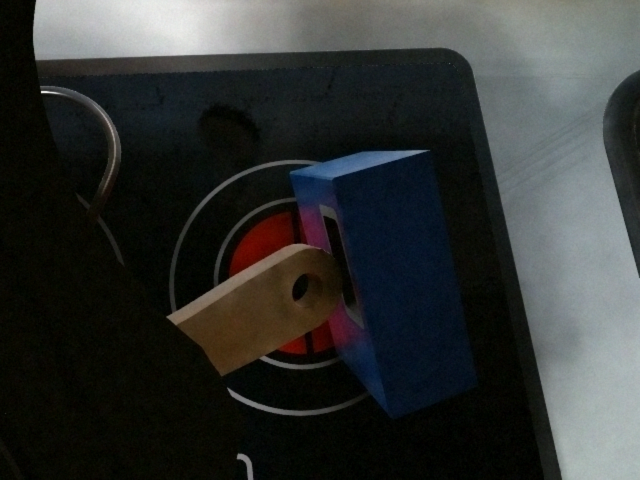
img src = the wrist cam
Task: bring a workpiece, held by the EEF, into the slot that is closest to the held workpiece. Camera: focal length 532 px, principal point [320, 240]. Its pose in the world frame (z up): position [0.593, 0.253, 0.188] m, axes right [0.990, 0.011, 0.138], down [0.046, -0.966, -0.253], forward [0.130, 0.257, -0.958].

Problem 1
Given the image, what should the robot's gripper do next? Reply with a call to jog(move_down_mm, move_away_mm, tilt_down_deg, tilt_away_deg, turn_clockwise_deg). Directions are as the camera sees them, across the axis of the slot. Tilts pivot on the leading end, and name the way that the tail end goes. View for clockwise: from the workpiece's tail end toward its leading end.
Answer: jog(-0.3, 2.6, -9, 16, -6)

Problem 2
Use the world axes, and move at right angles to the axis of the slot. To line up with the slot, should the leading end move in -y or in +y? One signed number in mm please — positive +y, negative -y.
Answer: 0.6

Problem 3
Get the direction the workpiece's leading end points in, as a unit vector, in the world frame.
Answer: [0.82, 0.52, -0.25]

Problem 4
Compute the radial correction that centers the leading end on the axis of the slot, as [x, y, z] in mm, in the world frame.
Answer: [-0.2, 0.6, -2.5]

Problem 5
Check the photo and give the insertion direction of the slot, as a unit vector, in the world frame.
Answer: [0.94, 0.34, 0.00]
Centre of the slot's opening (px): [341, 265]
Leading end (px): [334, 269]
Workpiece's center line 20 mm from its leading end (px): [269, 304]
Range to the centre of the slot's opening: 13.9 cm
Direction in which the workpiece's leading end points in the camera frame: [0.78, -0.40, 0.48]
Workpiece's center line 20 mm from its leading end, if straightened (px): [258, 293]
